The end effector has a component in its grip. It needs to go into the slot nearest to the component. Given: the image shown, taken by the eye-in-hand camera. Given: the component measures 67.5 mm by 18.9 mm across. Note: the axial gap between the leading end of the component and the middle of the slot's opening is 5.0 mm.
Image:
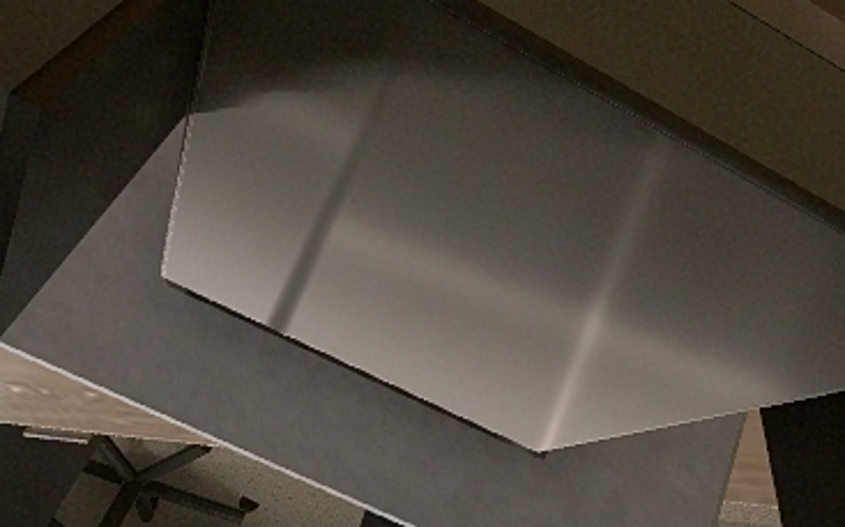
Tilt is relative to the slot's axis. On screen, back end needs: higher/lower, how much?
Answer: Lower, 7°
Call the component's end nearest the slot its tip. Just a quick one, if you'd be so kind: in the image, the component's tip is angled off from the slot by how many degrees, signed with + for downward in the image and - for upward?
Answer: +7°
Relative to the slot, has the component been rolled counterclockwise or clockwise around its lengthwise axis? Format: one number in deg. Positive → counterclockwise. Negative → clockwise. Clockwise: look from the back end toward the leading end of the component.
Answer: 1
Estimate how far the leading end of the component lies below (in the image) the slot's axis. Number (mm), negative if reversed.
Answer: 1
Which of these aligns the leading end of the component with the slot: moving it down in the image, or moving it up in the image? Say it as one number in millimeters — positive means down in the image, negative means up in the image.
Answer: -1
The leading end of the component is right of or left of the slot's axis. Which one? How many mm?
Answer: 2 mm left
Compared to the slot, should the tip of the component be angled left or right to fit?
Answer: Right.
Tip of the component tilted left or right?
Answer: Left
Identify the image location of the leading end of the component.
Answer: [378, 318]
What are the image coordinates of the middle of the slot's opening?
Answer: [387, 315]
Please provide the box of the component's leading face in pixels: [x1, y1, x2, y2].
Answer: [158, 179, 566, 454]
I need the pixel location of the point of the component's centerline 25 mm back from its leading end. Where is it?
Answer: [427, 276]
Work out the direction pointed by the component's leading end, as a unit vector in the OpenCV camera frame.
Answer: [-0.37, 0.37, 0.85]
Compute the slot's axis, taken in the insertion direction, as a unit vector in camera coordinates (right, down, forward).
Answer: [-0.26, 0.26, 0.93]
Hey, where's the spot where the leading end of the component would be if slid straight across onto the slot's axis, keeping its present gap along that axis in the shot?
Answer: [392, 311]
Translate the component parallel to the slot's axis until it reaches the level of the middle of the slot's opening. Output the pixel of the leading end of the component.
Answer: [373, 321]
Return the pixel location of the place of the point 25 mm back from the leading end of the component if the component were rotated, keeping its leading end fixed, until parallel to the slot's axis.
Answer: [408, 298]
